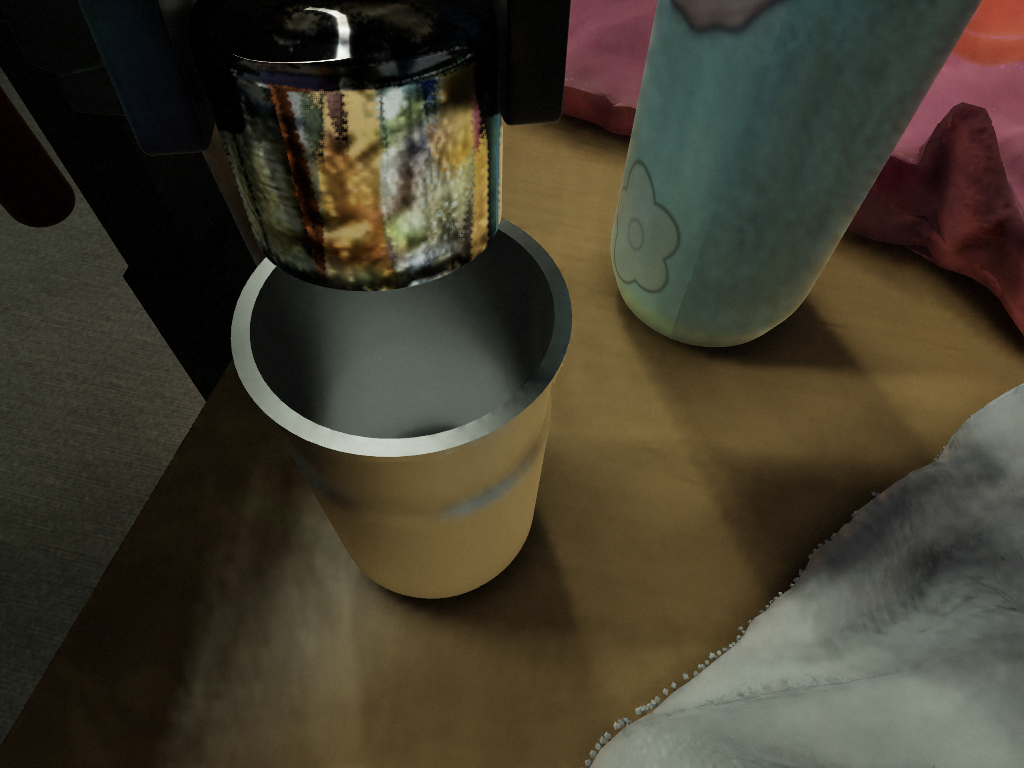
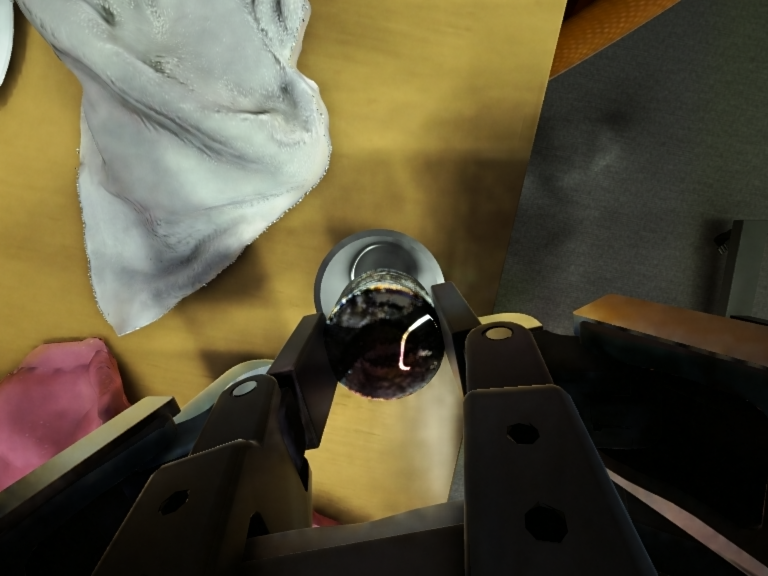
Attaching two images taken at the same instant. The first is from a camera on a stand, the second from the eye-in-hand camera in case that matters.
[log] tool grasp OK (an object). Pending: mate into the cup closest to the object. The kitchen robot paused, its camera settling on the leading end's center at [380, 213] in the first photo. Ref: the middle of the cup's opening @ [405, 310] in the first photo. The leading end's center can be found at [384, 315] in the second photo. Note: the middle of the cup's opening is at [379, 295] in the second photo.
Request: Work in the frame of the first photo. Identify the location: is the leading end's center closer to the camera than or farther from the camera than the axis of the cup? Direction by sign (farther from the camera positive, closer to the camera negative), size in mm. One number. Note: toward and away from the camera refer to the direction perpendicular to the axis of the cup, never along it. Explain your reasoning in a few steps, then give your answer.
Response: Leading end at [380, 213], cup at [405, 310]
Gap along the axis ≈ 16.9 mm
Pushed straight in, it lands at [394, 289]
Its miss has a component of 22.5 px farther from the camera
Scale that way ≈ 4.24 px/mm
Offset = 22.5 / 4.24 = 5.3 mm
Answer: +5.3
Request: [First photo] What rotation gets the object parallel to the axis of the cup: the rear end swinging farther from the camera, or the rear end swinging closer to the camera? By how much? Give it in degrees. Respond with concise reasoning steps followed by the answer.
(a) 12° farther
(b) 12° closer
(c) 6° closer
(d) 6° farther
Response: Leading end at [380, 213]
20 mm back along its center line: [358, 83]
If it were straight, that would be at [357, 91]
The difference has a component of 9.0 px farther from the camera
At about 4.26 px/mm, that's 9.0 / 4.26 = 2.1 mm
Its rear end leans asin(2.1 / 20) = 6° that way, so its leading end points closer to the camera
Answer: c
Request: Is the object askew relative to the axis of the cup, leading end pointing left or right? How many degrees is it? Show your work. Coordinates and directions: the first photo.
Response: Leading end at [380, 213]
20 mm back along its center line: [358, 83]
If it were straight, that would be at [357, 91]
The difference has a component of 2.5 px right
At about 7.78 px/mm, that's 2.5 / 7.78 = 0.3 mm
Its rear end leans asin(0.3 / 20) = 1° that way, so its leading end points left
Answer: left, 1°
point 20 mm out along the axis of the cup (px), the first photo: [389, 219]
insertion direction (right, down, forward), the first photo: [-0.02, 0.57, 0.82]
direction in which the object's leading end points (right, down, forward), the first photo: [-0.01, 0.65, 0.76]
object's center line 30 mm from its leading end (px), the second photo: [384, 348]
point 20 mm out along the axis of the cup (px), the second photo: [377, 304]
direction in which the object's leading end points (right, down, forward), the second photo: [0.00, -0.25, 0.97]
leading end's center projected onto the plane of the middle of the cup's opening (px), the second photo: [385, 306]
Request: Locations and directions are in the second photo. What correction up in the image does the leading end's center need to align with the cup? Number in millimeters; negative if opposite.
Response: +4.8
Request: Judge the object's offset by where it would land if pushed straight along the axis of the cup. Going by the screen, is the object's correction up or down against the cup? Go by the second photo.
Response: The correction is up on the screen.
